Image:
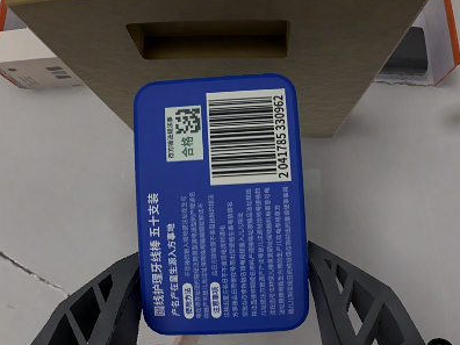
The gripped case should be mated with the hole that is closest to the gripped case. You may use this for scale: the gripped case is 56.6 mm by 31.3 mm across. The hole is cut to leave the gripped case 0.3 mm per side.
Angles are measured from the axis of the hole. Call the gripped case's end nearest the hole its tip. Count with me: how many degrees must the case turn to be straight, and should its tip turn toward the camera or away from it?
4.3 degrees, away from the camera.

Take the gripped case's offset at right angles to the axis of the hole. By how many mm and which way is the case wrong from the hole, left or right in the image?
2.4 mm right

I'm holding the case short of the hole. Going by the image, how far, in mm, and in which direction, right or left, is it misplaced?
2.4 mm, right

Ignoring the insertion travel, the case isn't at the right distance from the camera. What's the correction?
Bring it closer to the camera.

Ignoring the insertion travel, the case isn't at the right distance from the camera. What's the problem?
It's too far from the camera.

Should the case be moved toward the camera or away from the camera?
toward the camera

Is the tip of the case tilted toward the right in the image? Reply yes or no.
no
